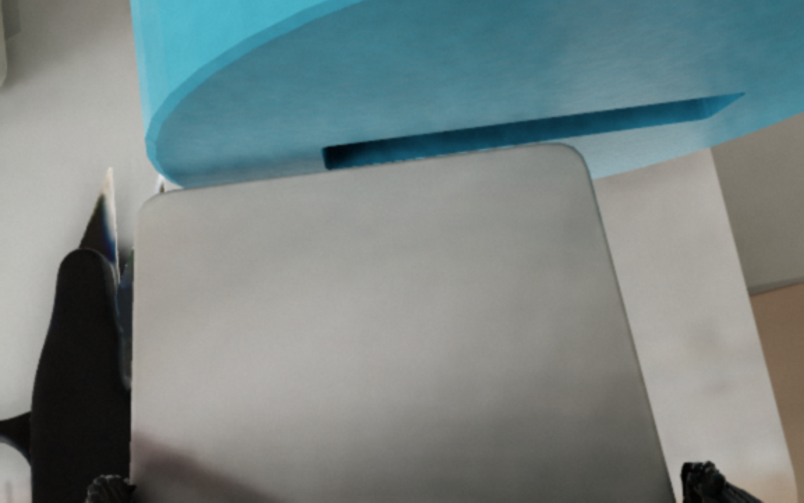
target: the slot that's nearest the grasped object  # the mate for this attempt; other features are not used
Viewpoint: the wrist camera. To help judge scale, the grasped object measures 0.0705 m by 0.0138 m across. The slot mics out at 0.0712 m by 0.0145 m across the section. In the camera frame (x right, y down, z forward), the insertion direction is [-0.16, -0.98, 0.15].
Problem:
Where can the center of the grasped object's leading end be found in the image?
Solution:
(366, 182)
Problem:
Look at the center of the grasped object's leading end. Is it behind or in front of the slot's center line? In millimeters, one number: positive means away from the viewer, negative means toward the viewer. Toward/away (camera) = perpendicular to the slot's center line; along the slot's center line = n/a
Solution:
-3.4
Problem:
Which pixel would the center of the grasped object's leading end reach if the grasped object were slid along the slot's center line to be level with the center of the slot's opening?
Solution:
(362, 156)
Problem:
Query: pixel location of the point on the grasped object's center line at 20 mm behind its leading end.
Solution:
(381, 297)
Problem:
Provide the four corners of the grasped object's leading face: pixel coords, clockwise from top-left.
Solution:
(142, 190), (573, 136), (558, 174), (173, 224)
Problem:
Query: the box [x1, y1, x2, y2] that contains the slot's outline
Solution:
[320, 91, 749, 170]
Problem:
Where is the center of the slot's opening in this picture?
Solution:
(533, 131)
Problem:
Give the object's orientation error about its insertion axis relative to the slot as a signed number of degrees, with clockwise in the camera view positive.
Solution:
-3°
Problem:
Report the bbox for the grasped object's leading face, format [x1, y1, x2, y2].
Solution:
[142, 136, 573, 224]
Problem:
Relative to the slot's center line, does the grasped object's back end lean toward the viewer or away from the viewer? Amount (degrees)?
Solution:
14° toward
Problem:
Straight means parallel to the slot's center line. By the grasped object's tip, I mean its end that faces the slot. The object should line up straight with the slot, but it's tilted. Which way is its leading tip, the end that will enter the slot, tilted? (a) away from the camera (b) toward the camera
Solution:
a
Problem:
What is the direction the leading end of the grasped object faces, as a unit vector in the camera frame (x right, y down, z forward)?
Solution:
[-0.15, -0.91, 0.38]
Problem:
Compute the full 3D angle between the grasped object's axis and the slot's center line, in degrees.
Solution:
14
